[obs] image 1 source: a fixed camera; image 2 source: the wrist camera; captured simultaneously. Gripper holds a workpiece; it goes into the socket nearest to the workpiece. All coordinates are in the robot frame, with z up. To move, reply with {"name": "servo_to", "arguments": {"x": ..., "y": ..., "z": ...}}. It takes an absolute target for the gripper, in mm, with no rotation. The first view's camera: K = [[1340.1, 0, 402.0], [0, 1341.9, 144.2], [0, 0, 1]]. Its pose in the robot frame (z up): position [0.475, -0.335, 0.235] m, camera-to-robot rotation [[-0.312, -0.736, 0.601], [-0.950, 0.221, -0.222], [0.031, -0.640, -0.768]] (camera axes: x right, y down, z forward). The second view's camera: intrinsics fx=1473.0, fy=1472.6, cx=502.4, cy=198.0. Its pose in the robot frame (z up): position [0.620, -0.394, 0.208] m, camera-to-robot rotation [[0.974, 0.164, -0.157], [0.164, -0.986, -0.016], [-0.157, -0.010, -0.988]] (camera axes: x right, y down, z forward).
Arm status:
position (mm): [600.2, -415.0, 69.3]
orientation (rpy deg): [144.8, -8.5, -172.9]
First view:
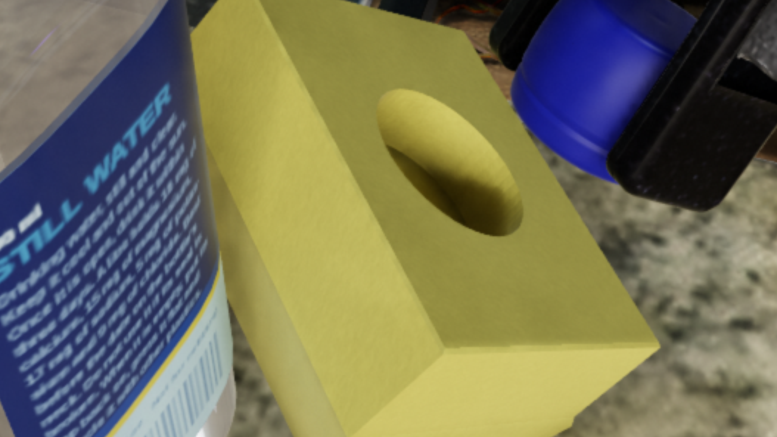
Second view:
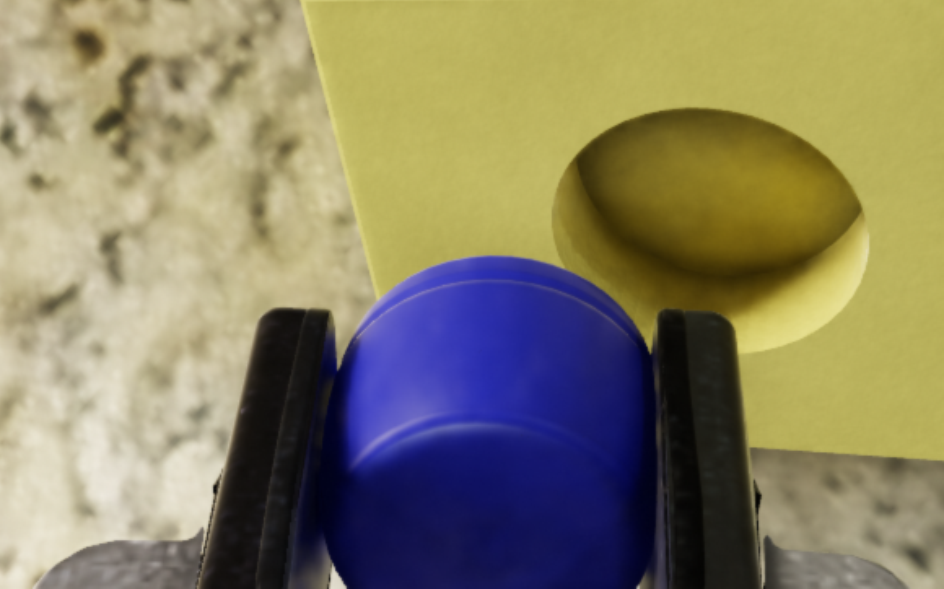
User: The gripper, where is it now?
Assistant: [600.2, -415.0, 69.3]
